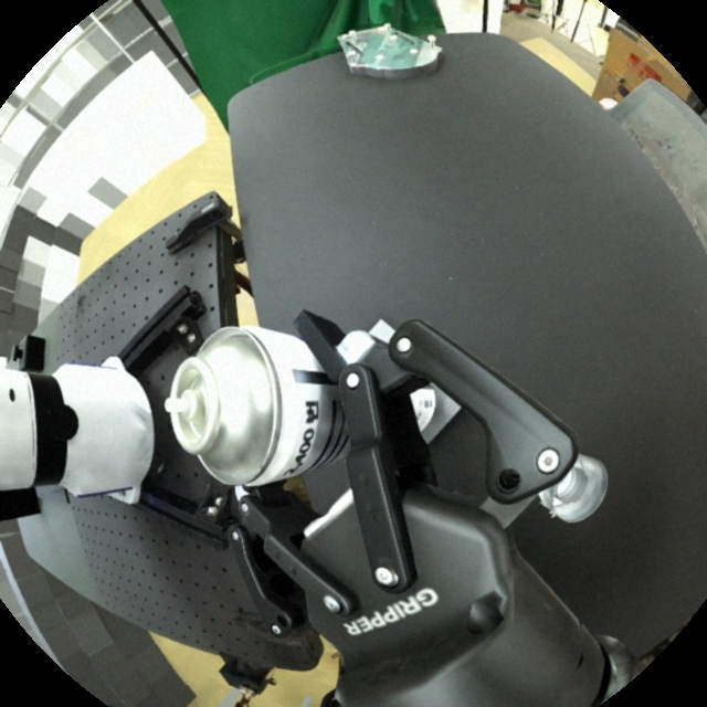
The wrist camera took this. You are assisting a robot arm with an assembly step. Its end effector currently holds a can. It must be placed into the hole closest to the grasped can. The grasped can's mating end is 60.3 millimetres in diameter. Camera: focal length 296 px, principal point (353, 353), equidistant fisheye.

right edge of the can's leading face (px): (435, 400)
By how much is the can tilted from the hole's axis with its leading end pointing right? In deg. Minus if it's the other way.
+20
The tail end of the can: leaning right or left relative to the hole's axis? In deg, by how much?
left, 20°
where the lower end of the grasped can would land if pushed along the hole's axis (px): (401, 401)
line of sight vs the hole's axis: 2°
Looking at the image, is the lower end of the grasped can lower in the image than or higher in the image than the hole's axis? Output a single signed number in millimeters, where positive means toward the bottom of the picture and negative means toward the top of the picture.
-0.4
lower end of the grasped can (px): (401, 401)
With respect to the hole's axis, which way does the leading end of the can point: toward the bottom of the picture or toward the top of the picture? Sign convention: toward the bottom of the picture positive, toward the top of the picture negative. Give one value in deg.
-1
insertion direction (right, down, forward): [0.19, 0.16, 0.97]
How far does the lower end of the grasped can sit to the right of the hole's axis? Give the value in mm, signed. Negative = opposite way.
+0.5
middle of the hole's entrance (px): (401, 401)
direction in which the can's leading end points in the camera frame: [0.52, 0.12, 0.85]
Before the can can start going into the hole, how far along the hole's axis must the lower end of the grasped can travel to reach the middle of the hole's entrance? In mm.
Can't tell exactly when looking along the axis: probably 0 to 15 mm. A side view would settle it.
